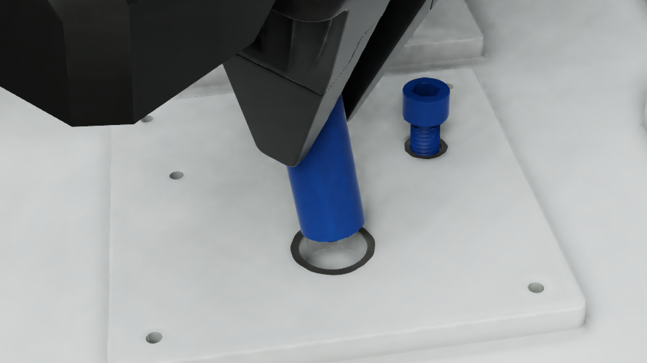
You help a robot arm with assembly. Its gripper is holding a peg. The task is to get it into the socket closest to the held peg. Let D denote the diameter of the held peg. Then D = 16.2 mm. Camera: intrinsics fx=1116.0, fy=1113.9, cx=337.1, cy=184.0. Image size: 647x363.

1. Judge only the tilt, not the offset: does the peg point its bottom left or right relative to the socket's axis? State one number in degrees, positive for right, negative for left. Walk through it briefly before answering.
Bottom at [333, 224]
20 mm back along its center line: [318, 154]
If it were straight, that would be at [330, 158]
The difference has a component of 11.7 px left
At about 4.24 px/mm, that's 11.7 / 4.24 = 2.8 mm
Its rear end leans asin(2.8 / 20) = 8° that way, so its bottom points right
Answer: 8
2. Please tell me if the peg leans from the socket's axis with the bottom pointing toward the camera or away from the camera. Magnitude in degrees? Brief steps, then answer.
If it were straight, the peg would be seen about 51° from end-on
It's seen about 57° from end-on
Its rear end leans 57 - 51 = 6° away from the camera, so its bottom points toward the camera
Answer: Toward, 6°
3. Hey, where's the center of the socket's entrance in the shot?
[333, 246]
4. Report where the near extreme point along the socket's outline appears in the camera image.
[334, 269]
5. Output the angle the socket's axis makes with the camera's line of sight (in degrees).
49°
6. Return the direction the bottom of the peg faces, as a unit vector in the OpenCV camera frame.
[0.17, 0.84, 0.51]
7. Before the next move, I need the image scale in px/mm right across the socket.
4.0
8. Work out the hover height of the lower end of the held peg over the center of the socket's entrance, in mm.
7.1 mm
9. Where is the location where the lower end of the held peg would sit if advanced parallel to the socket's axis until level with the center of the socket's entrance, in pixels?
[334, 246]
